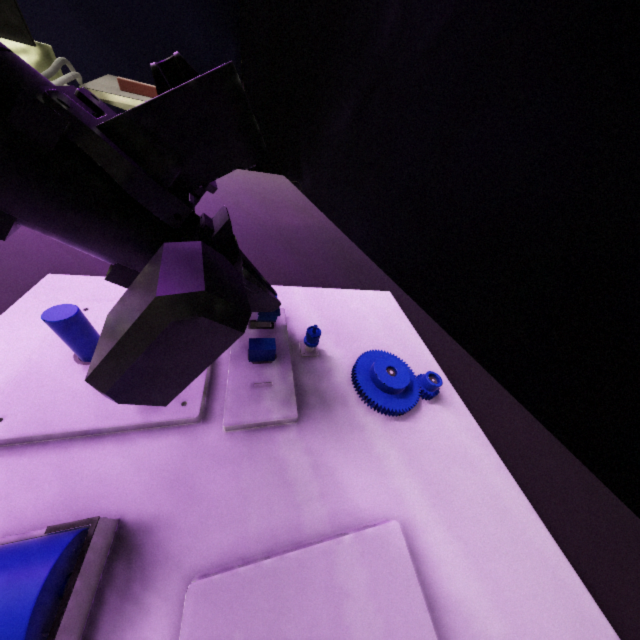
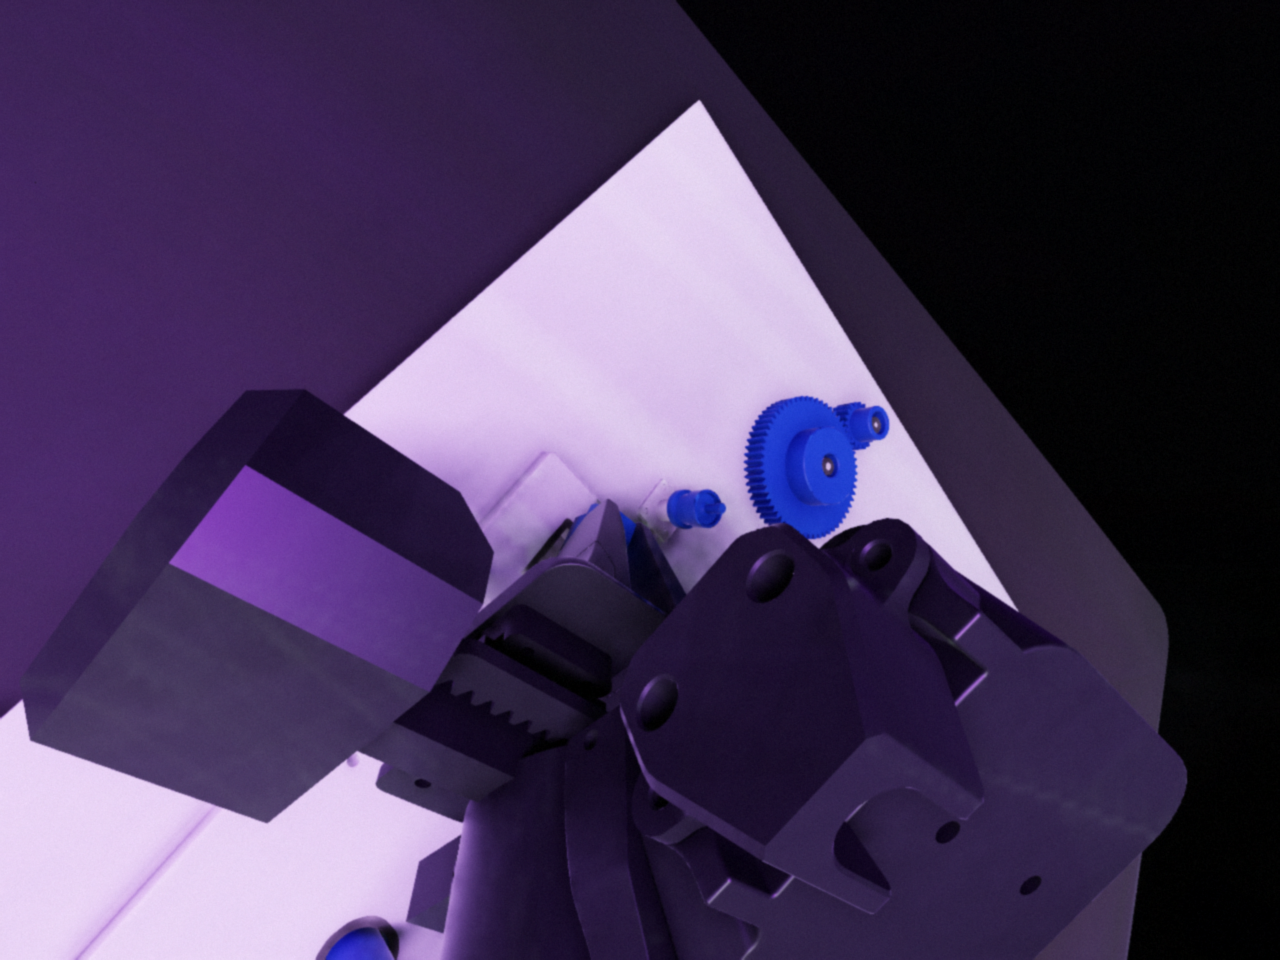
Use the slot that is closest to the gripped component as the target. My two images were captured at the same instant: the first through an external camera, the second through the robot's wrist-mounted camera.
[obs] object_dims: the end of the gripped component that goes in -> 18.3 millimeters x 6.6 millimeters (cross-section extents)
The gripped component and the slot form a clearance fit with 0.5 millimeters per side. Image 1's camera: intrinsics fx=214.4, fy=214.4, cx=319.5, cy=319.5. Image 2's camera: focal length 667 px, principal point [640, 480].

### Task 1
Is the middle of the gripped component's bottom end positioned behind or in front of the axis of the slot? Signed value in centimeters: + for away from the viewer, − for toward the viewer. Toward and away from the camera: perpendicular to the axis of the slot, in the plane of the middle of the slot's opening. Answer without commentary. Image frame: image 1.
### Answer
0.08
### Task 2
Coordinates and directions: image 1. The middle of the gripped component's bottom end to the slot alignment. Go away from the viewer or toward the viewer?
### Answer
Toward
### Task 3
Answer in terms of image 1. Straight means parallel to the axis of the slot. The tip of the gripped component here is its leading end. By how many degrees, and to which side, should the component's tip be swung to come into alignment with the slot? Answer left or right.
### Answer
11 degrees, right
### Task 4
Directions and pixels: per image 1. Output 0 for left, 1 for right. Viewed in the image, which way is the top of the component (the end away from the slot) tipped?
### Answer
1
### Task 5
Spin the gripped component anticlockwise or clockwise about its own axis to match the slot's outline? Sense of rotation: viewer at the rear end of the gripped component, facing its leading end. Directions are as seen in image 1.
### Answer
Clockwise
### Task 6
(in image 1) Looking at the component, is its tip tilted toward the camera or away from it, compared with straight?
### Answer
toward
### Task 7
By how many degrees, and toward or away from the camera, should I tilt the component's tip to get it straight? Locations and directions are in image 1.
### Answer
4 degrees, away from the camera.
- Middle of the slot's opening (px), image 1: [261, 324]
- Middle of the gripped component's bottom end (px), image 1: [265, 319]
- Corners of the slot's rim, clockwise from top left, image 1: [250, 321], [271, 321], [271, 327], [250, 327]
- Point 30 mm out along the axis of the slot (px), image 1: [261, 300]
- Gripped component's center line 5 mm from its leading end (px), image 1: [267, 315]
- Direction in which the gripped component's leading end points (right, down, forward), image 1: [-0.38, 0.73, 0.57]
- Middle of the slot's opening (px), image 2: [557, 556]
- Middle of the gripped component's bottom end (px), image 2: [572, 545]
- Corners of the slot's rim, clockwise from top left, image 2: [567, 526], [582, 541], [546, 587], [530, 571]
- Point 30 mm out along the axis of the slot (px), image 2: [606, 559]
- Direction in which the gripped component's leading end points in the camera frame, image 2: [-0.63, 0.24, 0.74]
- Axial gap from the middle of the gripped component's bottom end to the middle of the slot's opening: 0.57 cm
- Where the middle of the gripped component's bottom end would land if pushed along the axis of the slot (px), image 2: [563, 545]
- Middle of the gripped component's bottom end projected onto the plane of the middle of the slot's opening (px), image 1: [265, 323]
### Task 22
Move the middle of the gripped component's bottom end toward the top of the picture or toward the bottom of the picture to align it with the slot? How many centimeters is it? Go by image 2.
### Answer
Down, 0.38 cm
